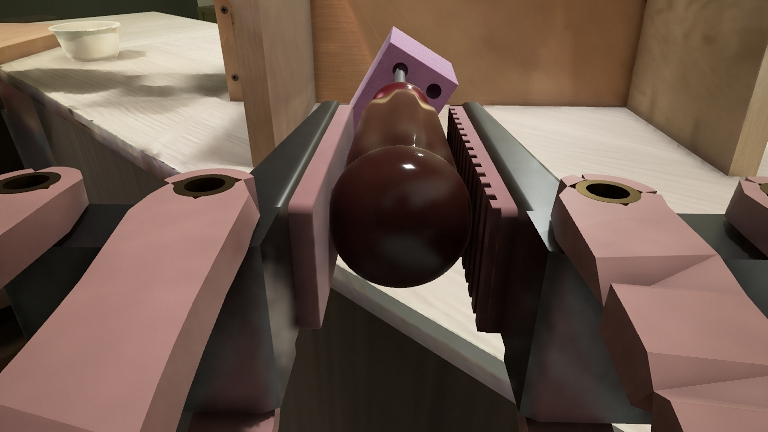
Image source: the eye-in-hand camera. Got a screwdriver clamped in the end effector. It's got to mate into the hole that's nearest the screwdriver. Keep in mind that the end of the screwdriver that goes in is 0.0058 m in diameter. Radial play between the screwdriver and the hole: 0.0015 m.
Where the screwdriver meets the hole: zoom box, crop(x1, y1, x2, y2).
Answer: crop(350, 30, 450, 130)
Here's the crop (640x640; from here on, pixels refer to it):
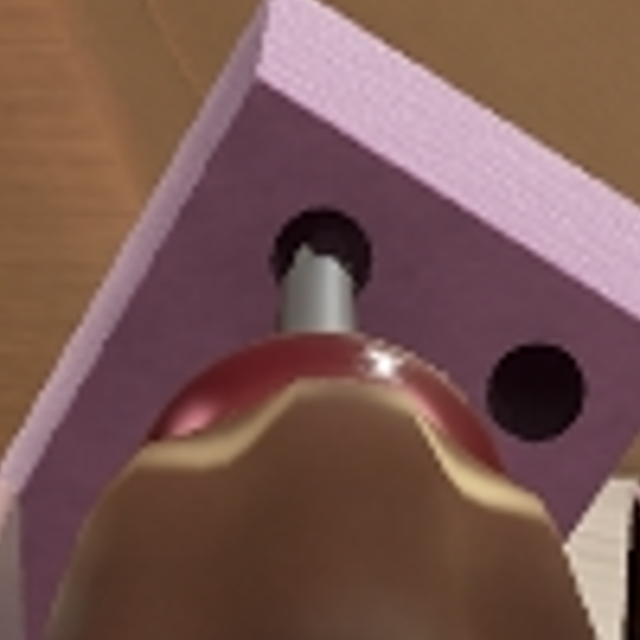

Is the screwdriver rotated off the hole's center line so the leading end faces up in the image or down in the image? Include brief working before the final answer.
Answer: Leading end at [316, 278]
50 mm back along its center line: [317, 371]
If it were straight, that would be at [303, 454]
The difference has a component of 81.7 px up in the image
At about 14.66 px/mm, that's 81.7 / 14.66 = 5.6 mm
Its back end leans asin(5.6 / 50) = 6° that way, so its leading end points down in the image
Final answer: Down

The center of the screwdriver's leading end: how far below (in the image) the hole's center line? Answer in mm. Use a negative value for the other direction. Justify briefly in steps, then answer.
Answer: Leading end at [316, 278], hole at [321, 260]
Gap along the axis ≈ 14.8 mm
Pushed straight in, it lands at [319, 237]
Its miss has a component of 22.4 px up in the image
Scale that way ≈ 11.72 px/mm
Offset = 22.4 / 11.72 = 1.9 mm
Final answer: -1.9
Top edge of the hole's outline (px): [322, 207]
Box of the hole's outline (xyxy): [271, 208, 372, 311]
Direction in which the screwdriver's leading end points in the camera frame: [0.03, -0.41, 0.91]
